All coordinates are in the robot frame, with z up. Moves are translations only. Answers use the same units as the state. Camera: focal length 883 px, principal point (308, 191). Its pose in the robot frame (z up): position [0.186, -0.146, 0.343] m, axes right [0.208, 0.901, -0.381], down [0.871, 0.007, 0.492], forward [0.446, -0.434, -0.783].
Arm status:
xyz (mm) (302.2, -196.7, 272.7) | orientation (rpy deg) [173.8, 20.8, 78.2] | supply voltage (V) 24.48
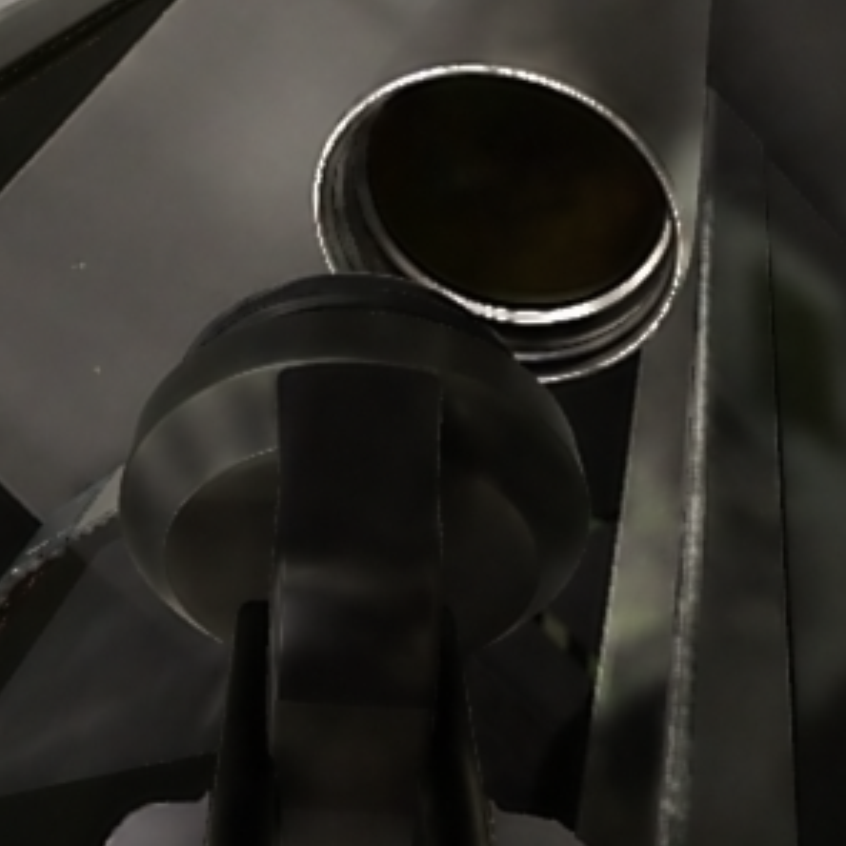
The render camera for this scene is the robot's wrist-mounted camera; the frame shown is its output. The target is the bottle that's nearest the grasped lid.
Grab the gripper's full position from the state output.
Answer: (302.2, -196.7, 272.7)
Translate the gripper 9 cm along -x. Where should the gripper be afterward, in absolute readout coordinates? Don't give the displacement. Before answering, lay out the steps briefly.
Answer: Now at (302.2, -196.7, 272.7)
Move by (-90.0, 0.0, 0.0)
x: 302.2 - 90.0 = 212.2
y: -196.7 + 0.0 = -196.7
z: 272.7 + 0.0 = 272.7
Answer: (212.2, -196.7, 272.7)
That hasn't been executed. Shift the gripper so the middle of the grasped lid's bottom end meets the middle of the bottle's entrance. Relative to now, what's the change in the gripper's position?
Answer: (-16.9, 20.3, -31.0)
